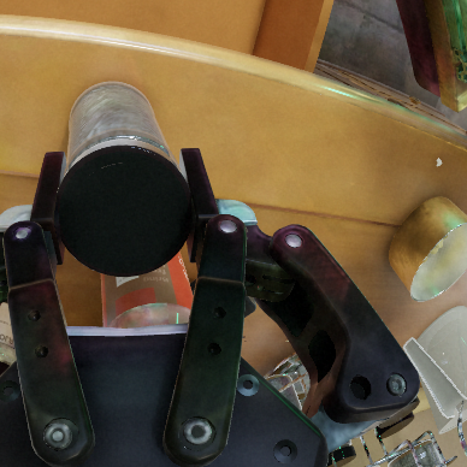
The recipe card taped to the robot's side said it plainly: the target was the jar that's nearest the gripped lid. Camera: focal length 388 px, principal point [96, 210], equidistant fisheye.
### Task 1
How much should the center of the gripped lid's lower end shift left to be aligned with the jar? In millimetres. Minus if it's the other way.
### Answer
-0.5
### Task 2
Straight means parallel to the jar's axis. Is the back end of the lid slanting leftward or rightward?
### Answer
It slants leftward.
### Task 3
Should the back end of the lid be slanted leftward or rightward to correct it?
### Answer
It should be slanted rightward.
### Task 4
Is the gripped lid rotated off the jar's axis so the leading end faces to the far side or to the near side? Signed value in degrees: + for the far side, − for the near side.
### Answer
16
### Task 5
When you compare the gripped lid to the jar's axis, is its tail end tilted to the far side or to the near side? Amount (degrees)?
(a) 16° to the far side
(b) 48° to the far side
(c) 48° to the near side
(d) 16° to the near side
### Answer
d
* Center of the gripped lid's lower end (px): [123, 203]
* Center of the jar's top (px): [123, 193]
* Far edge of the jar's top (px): [131, 240]
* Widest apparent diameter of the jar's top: 121 px
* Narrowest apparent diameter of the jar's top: 103 px
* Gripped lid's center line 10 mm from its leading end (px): [123, 212]
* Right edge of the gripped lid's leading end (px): [188, 193]
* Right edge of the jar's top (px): [183, 183]
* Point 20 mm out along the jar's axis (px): [129, 226]
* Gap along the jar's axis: 6.5 mm
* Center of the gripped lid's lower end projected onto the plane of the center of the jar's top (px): [122, 193]
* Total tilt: 16°
